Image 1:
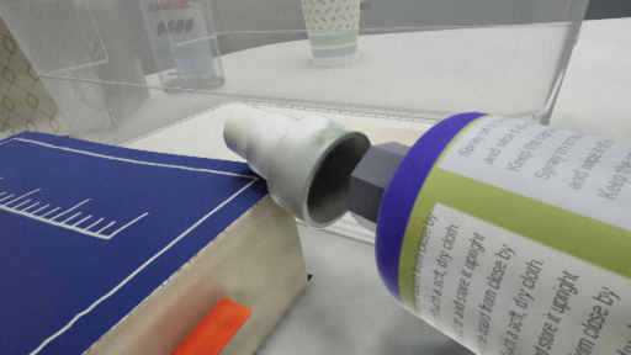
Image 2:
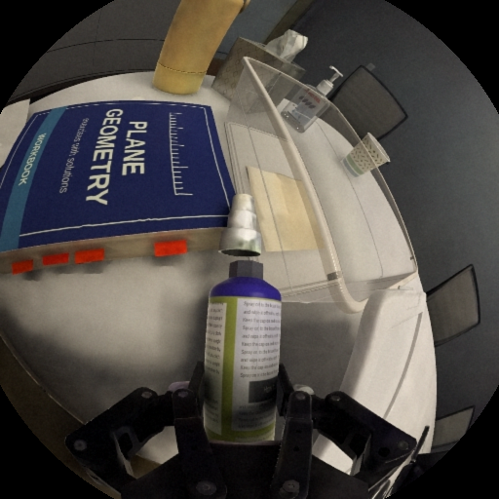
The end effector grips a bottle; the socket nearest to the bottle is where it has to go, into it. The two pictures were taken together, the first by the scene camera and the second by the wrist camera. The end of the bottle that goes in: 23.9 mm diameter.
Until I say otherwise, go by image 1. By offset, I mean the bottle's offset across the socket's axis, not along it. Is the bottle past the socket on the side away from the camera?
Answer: Yes
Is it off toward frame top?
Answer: Yes
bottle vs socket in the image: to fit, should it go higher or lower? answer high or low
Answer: low
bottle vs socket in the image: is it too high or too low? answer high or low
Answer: high
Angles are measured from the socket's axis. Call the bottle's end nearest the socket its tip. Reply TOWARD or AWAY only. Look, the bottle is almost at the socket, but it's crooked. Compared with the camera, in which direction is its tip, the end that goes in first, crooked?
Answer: AWAY
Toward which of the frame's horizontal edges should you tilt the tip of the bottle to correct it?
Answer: Toward the top edge
